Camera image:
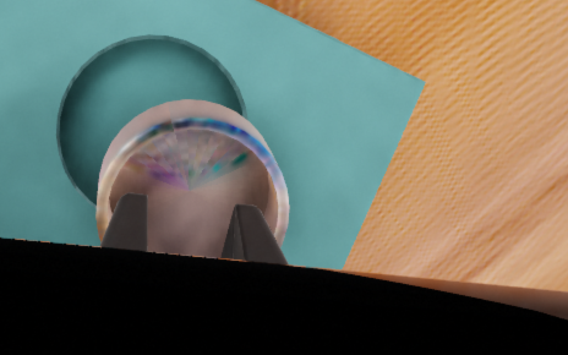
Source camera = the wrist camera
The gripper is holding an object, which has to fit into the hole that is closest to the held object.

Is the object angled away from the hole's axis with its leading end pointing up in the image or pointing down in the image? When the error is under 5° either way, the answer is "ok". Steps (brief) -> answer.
Leading end at [188, 187]
10 mm back along its center line: [192, 207]
If it were straight, that would be at [192, 189]
The difference has a component of 17.3 px down in the image
At about 7.18 px/mm, that's 17.3 / 7.18 = 2.4 mm
Its back end leans asin(2.4 / 10) = 14° that way, so its leading end points up in the image
=> up
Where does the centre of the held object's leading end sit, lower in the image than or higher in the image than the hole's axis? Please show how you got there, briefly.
Leading end at [188, 187], hole at [153, 130]
Gap along the axis ≈ 18.9 mm
Pushed straight in, it lands at [183, 182]
Its miss has a component of 52.2 px down in the image
Scale that way ≈ 6.02 px/mm
Offset = 52.2 / 6.02 = 8.7 mm
=> lower
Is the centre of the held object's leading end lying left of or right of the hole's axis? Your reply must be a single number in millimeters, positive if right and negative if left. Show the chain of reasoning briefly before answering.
Leading end at [188, 187], hole at [153, 130]
Gap along the axis ≈ 18.9 mm
Pushed straight in, it lands at [183, 182]
Its miss has a component of 30.1 px right
Scale that way ≈ 6.01 px/mm
Offset = 30.1 / 6.01 = 5.0 mm
=> 5.0
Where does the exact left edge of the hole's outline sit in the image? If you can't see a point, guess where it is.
[56, 130]
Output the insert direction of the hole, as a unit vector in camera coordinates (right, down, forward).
[-0.09, 0.07, 0.99]
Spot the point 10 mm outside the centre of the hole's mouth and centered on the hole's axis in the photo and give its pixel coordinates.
[154, 129]
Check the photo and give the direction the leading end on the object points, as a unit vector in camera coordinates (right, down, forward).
[-0.10, -0.17, 0.98]
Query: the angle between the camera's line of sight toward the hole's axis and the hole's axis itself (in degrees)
1°
